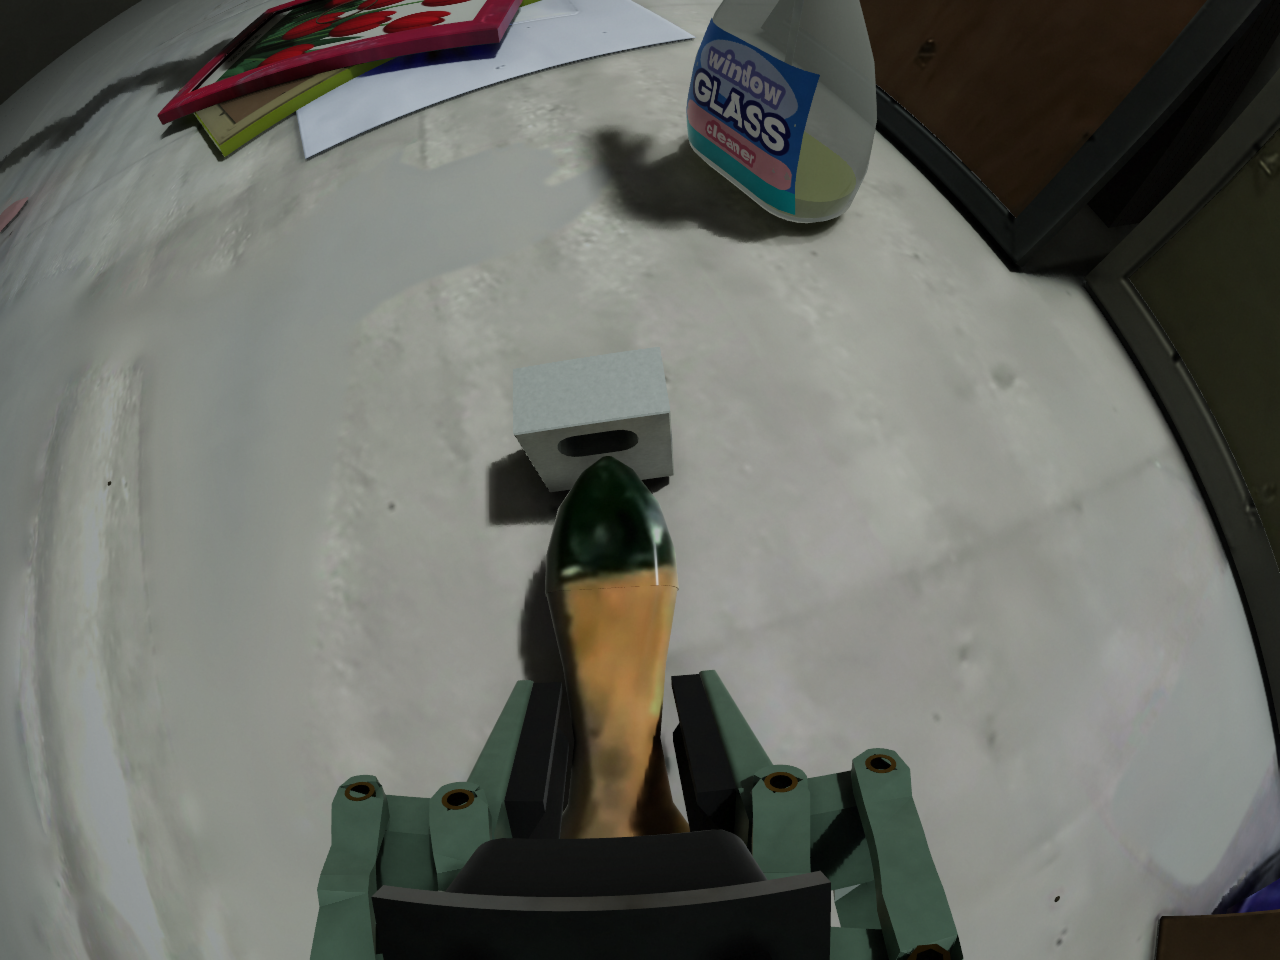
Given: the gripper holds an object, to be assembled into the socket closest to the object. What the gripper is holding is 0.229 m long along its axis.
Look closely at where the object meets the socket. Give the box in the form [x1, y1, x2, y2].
[350, 350, 790, 790]
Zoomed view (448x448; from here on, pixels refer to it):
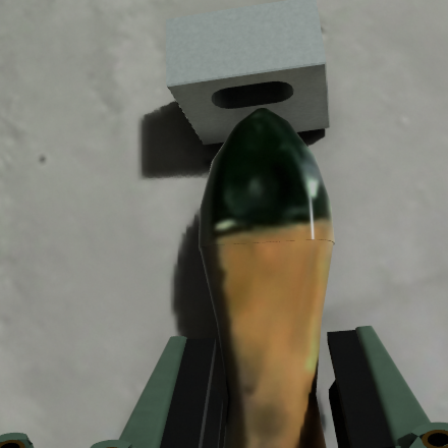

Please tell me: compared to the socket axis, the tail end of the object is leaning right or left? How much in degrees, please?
left, 4 degrees

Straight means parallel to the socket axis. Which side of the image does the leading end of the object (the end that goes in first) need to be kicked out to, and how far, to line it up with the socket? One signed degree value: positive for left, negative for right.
4°
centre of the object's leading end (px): [262, 110]
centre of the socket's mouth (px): [252, 95]
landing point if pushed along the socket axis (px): [260, 88]

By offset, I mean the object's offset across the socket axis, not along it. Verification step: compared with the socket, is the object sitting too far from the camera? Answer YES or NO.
NO

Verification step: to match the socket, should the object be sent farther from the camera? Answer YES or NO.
YES
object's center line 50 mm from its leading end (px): [267, 278]

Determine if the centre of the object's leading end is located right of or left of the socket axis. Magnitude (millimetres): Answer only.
right, 3 mm

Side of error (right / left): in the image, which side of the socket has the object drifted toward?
Right
